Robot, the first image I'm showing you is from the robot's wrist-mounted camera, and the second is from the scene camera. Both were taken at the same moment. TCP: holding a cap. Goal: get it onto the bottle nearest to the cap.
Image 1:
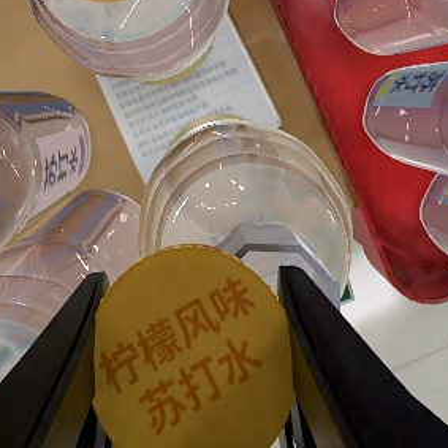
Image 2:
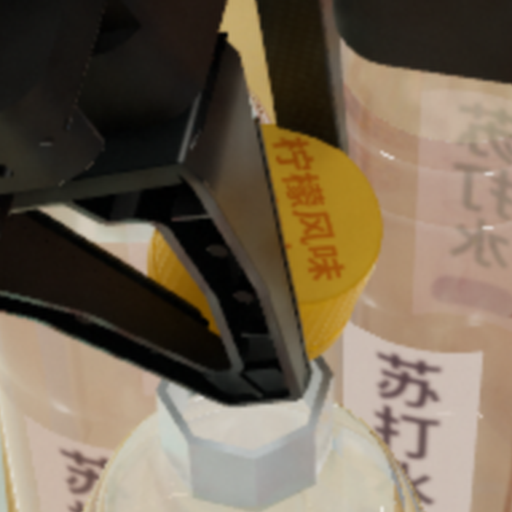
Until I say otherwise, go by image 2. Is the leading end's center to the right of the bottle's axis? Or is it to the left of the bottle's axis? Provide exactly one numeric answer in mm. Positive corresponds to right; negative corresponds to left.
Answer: +1.7
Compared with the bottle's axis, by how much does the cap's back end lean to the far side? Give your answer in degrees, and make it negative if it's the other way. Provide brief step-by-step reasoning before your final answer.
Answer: Leading end at [251, 276]
10 mm back along its center line: [267, 242]
If it were straight, that would be at [249, 237]
The difference has a component of 4.4 px to the near side
At about 5.72 px/mm, that's 4.4 / 5.72 = 0.8 mm
Its back end leans asin(0.8 / 10) = 5° that way, so its leading end points to the far side
Answer: -5
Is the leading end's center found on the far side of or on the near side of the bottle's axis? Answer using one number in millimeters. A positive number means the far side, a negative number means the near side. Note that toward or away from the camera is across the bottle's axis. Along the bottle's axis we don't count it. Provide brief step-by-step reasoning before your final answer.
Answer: Image 2: leading end at [251, 276], bottle at [244, 382]
Image 1: leading end at [191, 338], bottle at [272, 311]
Let g be the gap along the axis, d the offset away from image 2's camera, and s the offset to the right in image 2
s ≈ 1.7 mm
In image 2 it looks 15.4 mm out along the axis: 0.54 g + 0.84 d = 15.4
In image 1 it looks -14.8 mm across the axis (right is positive): -1.0 d + 0.05 s = -14.8
Solving: g = 5.4 mm, d = 14.9 mm
Answer: +14.9
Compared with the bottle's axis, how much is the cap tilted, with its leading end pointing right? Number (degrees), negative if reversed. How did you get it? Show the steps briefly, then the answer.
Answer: Leading end at [251, 276]
10 mm back along its center line: [267, 242]
If it were straight, that would be at [249, 237]
The difference has a component of 18.3 px right
At about 6.96 px/mm, that's 18.3 / 6.96 = 2.6 mm
Its back end leans asin(2.6 / 10) = 15° that way, so its leading end points left
Answer: -15
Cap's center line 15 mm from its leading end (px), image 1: [190, 354]
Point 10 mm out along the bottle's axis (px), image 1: [281, 336]
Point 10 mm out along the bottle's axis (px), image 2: [242, 345]
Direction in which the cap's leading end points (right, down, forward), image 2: [-0.30, 0.45, 0.84]
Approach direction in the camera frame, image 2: [-0.03, 0.52, 0.85]
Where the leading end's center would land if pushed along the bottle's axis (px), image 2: [251, 297]
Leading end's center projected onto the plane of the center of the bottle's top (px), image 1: [191, 325]
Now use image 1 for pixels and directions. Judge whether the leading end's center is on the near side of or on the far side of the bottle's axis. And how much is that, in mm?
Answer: Far side, 0.3 mm
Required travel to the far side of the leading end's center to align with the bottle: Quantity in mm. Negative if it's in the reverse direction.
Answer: -0.3
